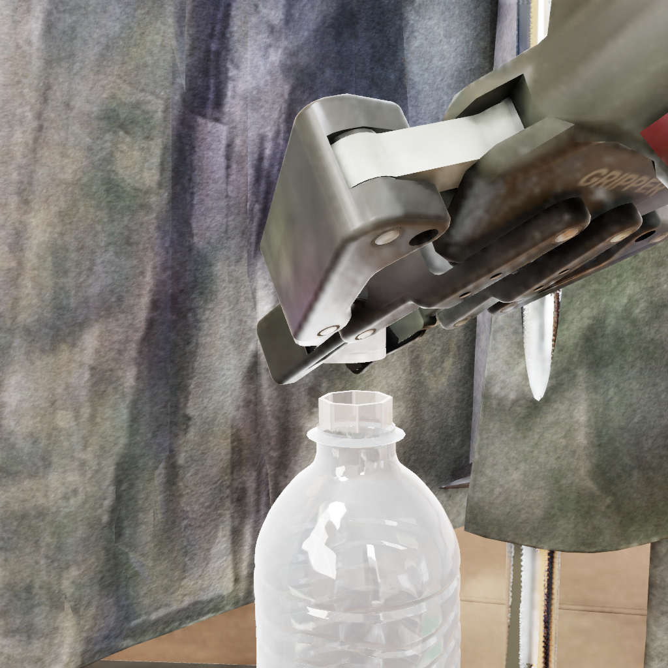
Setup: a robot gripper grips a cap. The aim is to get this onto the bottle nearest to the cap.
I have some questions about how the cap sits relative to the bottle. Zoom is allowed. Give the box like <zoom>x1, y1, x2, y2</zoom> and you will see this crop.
<zoom>230, 270, 410, 450</zoom>
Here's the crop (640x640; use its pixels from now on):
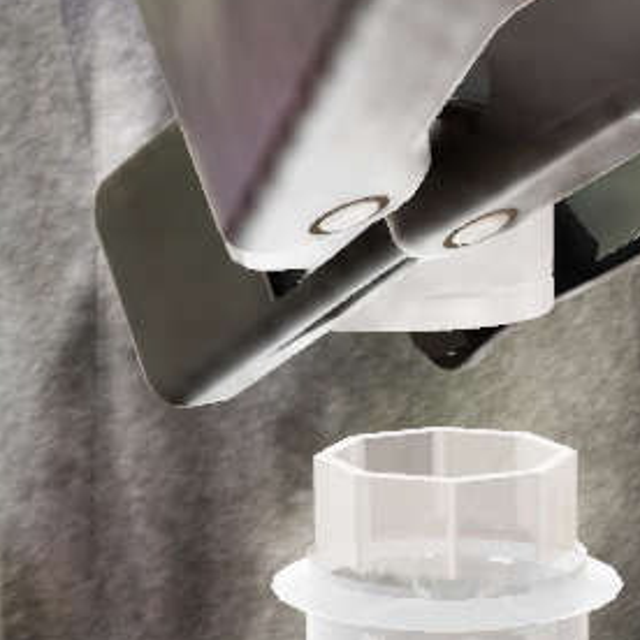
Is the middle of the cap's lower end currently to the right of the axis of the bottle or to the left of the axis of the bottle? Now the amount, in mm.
Left, 5 mm
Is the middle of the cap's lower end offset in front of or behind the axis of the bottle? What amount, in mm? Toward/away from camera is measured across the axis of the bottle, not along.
0 mm
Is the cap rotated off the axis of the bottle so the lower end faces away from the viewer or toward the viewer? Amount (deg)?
Toward, 1°
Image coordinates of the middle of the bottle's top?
(444,452)
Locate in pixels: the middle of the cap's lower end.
(391,307)
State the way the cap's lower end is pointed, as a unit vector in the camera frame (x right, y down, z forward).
[0.01, 0.99, 0.11]
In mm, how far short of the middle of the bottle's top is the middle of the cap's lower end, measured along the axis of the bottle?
13 mm
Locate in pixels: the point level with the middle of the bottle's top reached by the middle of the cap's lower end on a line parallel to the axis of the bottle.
(392,454)
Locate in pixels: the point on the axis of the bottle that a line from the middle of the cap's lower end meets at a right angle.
(443,306)
